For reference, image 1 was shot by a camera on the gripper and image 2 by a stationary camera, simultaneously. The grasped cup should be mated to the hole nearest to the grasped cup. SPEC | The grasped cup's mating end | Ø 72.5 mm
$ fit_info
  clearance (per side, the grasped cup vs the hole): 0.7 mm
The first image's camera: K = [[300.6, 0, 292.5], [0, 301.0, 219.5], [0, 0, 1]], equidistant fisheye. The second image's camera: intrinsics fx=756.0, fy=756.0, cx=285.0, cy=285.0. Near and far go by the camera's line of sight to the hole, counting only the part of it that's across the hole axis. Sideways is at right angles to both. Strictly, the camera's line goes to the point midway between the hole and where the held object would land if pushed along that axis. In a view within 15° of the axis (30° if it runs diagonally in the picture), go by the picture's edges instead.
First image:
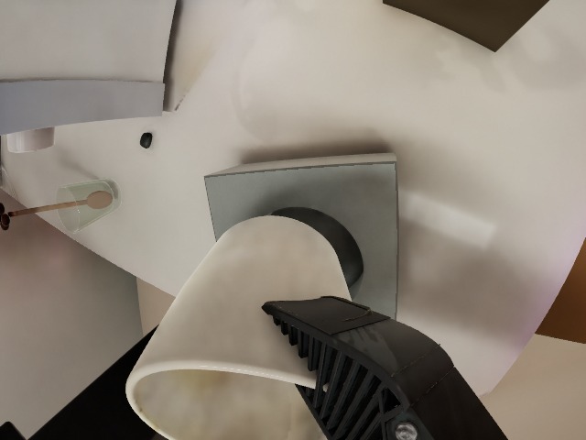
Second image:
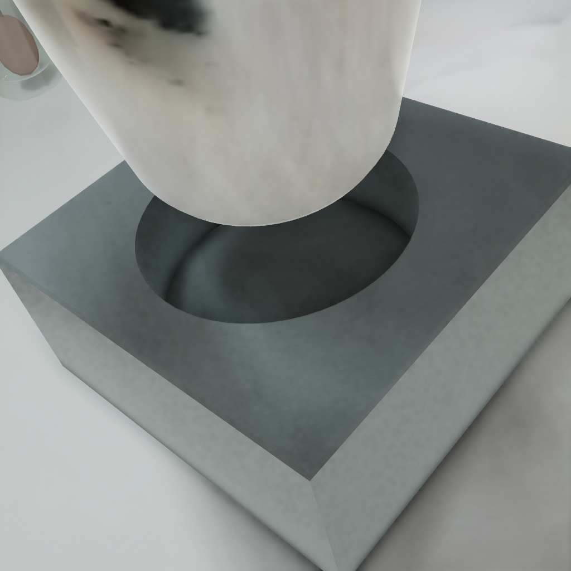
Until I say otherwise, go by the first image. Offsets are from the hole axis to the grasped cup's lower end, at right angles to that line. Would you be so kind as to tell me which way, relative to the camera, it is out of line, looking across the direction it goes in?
Toward the camera
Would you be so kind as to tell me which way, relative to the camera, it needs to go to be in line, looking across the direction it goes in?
Away from the camera
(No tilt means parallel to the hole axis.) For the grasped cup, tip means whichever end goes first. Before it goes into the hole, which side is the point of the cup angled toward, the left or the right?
It's angled toward the left.
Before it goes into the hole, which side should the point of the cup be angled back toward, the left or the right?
It should be angled back toward the right.
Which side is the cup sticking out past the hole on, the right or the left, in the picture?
left
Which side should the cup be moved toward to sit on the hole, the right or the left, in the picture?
right
